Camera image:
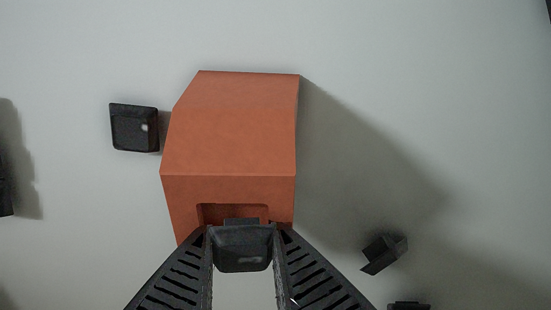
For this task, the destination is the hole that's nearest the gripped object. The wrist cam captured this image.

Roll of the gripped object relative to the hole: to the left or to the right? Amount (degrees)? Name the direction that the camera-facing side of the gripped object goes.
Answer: 3° right
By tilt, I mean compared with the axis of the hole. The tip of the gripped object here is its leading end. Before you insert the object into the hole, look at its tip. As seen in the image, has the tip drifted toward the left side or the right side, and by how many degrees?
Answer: The left side, 5 degrees
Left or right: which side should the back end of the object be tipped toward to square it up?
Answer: Left
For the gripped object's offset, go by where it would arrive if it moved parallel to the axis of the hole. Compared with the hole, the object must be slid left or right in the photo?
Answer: Left
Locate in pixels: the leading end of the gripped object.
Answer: [241, 228]
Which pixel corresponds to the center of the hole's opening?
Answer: [233, 224]
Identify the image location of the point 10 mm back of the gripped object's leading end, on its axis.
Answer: [243, 258]
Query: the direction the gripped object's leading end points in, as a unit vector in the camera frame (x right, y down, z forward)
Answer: [-0.09, -0.72, 0.68]
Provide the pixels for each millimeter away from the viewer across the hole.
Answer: 2.0
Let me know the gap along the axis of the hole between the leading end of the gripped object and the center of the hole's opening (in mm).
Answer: 1.4
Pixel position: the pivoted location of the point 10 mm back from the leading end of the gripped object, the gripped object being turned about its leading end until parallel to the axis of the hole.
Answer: [239, 258]
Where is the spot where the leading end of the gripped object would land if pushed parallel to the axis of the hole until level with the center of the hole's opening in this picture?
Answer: [241, 224]
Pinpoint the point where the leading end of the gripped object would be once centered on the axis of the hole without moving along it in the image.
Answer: [233, 228]
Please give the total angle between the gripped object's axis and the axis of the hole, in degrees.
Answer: 5
